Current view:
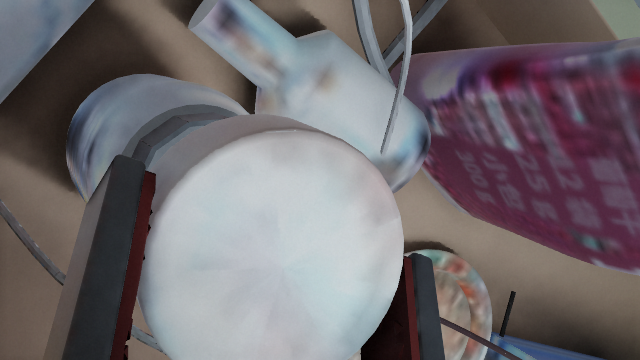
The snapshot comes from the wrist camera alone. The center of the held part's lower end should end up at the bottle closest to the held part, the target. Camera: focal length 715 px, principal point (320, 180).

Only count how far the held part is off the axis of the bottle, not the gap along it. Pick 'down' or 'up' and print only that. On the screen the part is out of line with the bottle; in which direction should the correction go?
down
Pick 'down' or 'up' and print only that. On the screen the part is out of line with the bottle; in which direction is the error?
up
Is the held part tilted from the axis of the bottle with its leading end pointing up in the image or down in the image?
up
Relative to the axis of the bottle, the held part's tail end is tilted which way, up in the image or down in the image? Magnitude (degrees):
down, 2 deg
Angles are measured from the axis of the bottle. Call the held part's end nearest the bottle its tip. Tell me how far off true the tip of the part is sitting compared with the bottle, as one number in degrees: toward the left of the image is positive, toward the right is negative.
-3°
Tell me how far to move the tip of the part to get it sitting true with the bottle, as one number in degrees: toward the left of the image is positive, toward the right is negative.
3°
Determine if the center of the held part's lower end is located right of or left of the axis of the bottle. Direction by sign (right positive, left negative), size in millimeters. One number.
-8
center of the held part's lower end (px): (251, 235)
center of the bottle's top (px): (215, 198)
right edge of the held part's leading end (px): (363, 223)
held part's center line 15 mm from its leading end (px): (274, 259)
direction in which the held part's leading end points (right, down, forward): [-0.37, -0.22, 0.90]
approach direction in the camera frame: [-0.42, -0.18, 0.89]
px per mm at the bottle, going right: 3.5
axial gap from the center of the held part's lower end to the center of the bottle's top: 52 mm
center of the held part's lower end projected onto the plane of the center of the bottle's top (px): (186, 187)
